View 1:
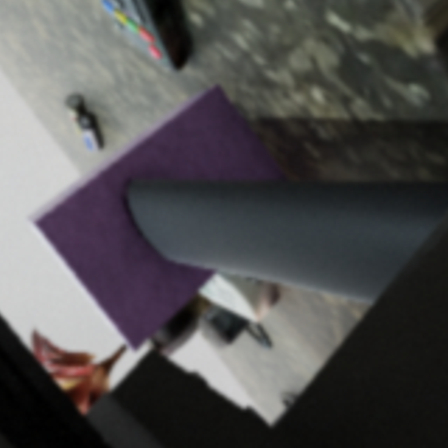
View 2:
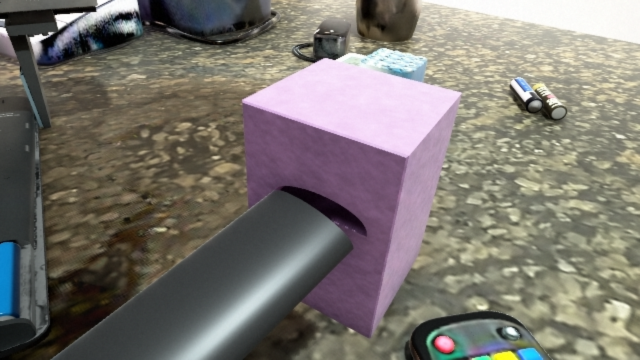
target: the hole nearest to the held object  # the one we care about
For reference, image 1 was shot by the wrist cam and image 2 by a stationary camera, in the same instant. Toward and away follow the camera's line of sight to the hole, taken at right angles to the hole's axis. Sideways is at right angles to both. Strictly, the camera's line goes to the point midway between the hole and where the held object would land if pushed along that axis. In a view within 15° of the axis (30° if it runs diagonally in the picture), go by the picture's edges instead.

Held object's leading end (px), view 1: [151, 227]
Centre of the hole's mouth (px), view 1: [149, 225]
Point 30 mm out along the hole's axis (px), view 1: [169, 229]
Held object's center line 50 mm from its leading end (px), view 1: [225, 238]
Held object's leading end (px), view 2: [309, 212]
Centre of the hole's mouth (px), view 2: [317, 204]
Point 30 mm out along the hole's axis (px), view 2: [265, 256]
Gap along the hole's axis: 0.56 cm
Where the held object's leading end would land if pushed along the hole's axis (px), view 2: [318, 203]
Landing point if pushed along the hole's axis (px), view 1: [148, 226]
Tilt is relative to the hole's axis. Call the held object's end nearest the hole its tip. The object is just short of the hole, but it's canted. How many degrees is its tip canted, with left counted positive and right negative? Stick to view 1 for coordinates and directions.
+15°
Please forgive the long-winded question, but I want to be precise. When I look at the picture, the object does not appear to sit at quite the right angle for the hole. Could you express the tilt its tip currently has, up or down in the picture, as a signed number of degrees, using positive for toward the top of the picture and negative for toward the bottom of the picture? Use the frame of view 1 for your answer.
+2°
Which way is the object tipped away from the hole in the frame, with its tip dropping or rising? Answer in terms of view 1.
rising
